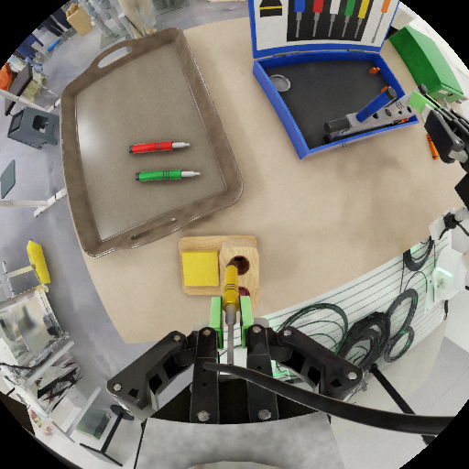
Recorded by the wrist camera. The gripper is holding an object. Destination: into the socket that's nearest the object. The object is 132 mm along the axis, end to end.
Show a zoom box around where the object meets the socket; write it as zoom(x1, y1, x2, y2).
zoom(180, 230, 280, 330)
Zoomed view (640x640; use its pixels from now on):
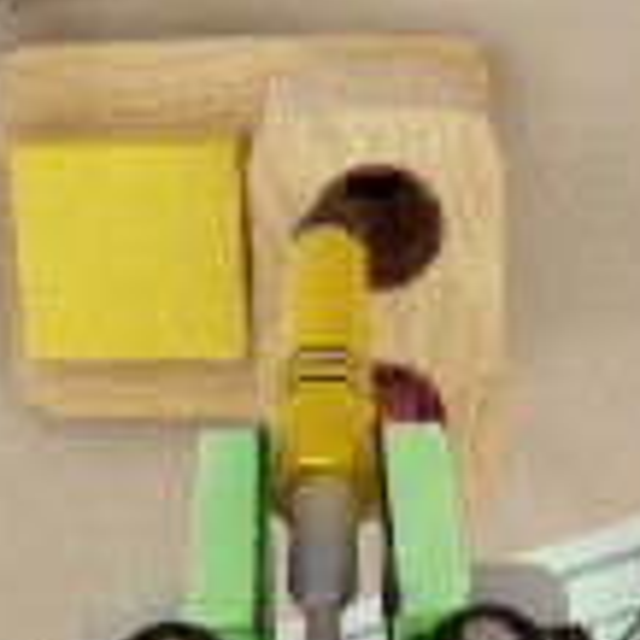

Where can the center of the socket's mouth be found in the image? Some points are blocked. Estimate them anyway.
(377, 228)

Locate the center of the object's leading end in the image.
(326, 241)

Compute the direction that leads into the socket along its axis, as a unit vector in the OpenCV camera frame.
[-0.01, -0.12, 0.99]

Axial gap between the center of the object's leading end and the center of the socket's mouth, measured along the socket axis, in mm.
Can't tell exactly at this size: about 0 to 22 mm. A closer look would settle it.

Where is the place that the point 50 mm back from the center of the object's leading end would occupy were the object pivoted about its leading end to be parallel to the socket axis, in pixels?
(323, 344)

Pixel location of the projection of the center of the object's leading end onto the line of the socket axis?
(379, 241)

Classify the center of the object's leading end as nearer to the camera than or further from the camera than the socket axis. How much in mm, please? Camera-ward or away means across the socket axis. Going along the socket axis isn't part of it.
0 mm

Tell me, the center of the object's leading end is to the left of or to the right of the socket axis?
left

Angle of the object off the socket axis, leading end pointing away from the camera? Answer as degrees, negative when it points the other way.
-9.0
